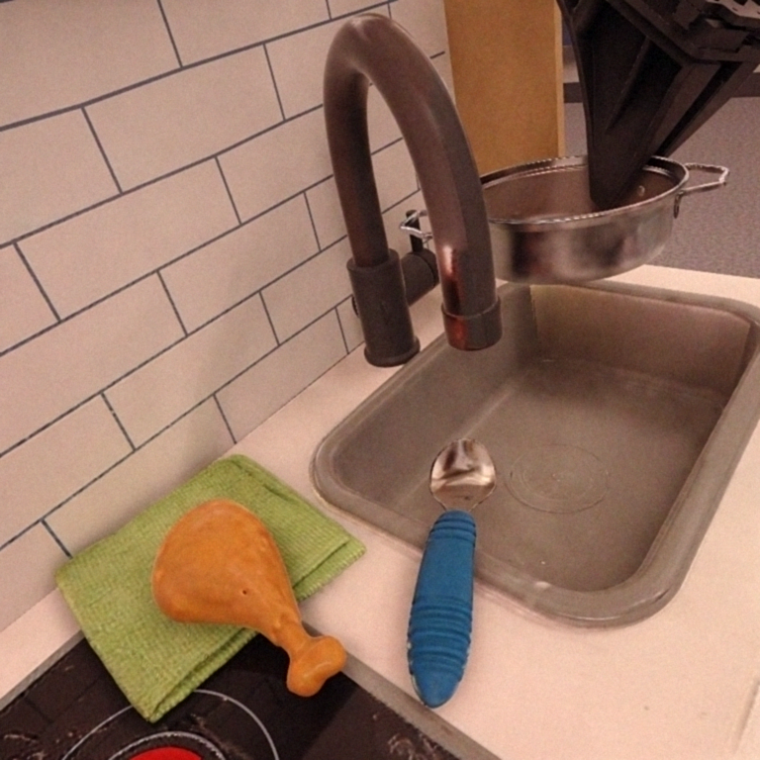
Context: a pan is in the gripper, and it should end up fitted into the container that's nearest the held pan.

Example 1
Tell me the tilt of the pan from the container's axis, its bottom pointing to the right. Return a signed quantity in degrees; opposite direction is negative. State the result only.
0

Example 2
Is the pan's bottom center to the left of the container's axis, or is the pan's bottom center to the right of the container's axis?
Right

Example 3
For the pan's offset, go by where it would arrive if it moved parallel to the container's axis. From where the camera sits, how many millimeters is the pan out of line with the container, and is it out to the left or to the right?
7.8 mm, to the right

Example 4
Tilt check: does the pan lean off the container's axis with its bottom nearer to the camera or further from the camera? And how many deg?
5 degrees nearer

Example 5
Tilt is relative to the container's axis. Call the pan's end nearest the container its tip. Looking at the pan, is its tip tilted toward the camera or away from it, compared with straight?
toward

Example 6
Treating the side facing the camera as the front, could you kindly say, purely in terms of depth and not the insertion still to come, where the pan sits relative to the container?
Behind it

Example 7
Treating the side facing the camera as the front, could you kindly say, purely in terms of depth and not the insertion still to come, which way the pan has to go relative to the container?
Toward the front
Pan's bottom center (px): (563, 250)
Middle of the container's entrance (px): (552, 387)
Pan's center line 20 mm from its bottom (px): (562, 208)
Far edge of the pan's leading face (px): (561, 221)
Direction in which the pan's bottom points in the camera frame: [0.18, 0.85, 0.50]
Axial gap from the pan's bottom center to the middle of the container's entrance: 75.3 mm
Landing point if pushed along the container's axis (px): (567, 379)
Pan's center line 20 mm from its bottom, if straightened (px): (562, 209)
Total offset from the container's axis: 10.4 mm
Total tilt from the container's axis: 5 degrees
